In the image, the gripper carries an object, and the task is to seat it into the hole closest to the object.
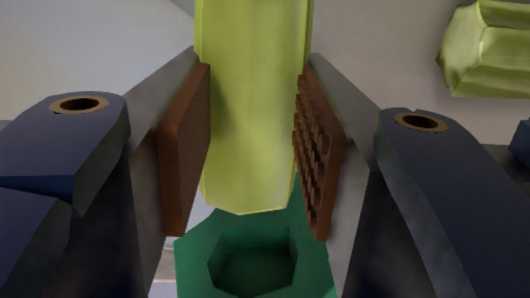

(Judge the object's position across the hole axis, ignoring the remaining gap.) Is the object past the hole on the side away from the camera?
Yes
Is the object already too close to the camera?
No
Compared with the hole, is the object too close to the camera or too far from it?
Too far
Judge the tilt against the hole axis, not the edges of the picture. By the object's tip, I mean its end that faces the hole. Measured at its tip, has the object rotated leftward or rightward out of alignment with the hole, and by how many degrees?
Leftward, 8°
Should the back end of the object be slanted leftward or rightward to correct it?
It should be slanted leftward.
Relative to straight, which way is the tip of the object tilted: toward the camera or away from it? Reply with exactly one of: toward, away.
toward
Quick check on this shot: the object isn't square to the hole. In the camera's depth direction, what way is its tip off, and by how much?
Toward the camera, 12°
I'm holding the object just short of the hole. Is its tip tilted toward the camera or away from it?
Toward the camera.
